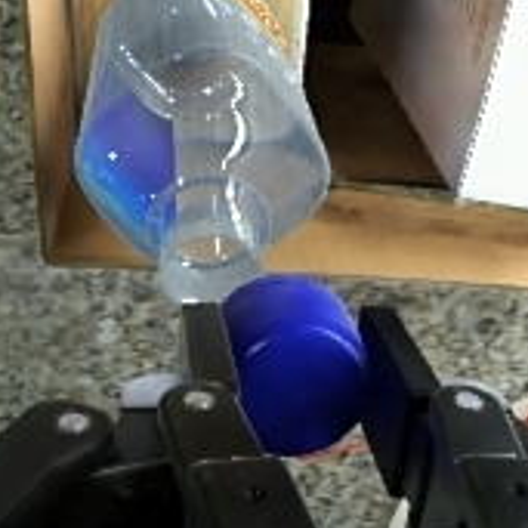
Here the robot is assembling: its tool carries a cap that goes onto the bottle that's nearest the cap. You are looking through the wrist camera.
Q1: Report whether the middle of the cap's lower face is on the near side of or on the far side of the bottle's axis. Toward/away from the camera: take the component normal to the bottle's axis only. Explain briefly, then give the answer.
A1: Leading end at [279, 342], bottle at [212, 275]
Gap along the axis ≈ 32.1 mm
Pushed straight on, it lands at [265, 253]
Its miss has a component of 15.8 px to the near side
Scale that way ≈ 3.47 px/mm
Offset = 15.8 / 3.47 = 4.6 mm
Answer: Near side

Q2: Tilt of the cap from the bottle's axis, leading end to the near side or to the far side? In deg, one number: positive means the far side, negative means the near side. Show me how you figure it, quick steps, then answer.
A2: If it were straight, the cap would be seen about 41° from end-on
It's seen about 29° from end-on
Its tail end leans 41 - 29 = 12° to the near side, so its leading end points to the far side
Answer: +12
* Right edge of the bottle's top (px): [265, 269]
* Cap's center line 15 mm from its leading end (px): [291, 378]
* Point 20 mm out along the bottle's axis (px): [216, 328]
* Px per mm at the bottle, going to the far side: 3.4
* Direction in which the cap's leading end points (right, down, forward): [-0.01, -0.53, 0.85]
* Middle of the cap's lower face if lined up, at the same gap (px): [219, 365]
